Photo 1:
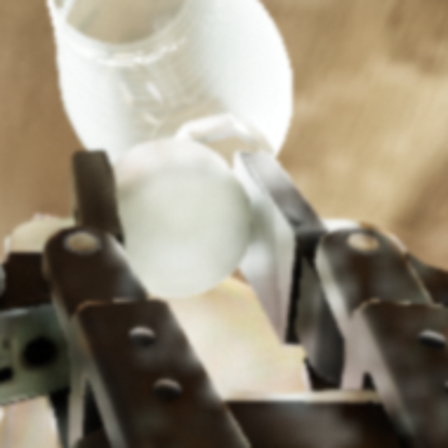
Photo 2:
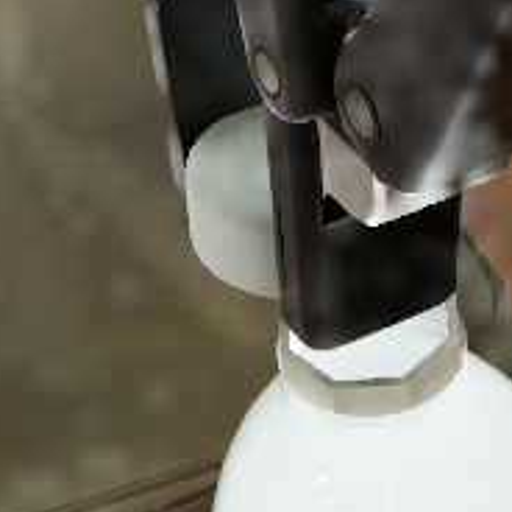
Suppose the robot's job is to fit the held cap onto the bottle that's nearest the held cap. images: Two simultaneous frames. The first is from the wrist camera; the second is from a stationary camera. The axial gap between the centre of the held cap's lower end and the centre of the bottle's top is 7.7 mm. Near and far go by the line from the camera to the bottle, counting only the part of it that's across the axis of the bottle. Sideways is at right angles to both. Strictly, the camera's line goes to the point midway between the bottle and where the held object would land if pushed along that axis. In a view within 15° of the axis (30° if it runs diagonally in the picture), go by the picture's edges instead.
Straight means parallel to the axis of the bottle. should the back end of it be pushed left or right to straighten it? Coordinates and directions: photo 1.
left
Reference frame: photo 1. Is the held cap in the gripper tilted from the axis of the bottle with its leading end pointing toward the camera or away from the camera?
Away
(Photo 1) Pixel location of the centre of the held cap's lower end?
[167, 206]
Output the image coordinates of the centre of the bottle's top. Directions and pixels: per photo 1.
[223, 181]
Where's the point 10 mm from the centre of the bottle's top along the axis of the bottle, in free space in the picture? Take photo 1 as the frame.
[235, 205]
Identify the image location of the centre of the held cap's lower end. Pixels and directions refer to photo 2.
[299, 226]
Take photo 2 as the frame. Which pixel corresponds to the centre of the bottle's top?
[366, 318]
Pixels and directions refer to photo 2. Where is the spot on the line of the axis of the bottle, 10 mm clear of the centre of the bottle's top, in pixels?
[358, 264]
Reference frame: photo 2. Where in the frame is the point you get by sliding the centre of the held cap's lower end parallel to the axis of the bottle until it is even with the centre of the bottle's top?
[307, 267]
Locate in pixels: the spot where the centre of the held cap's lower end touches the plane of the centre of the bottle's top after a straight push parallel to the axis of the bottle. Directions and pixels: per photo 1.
[161, 187]
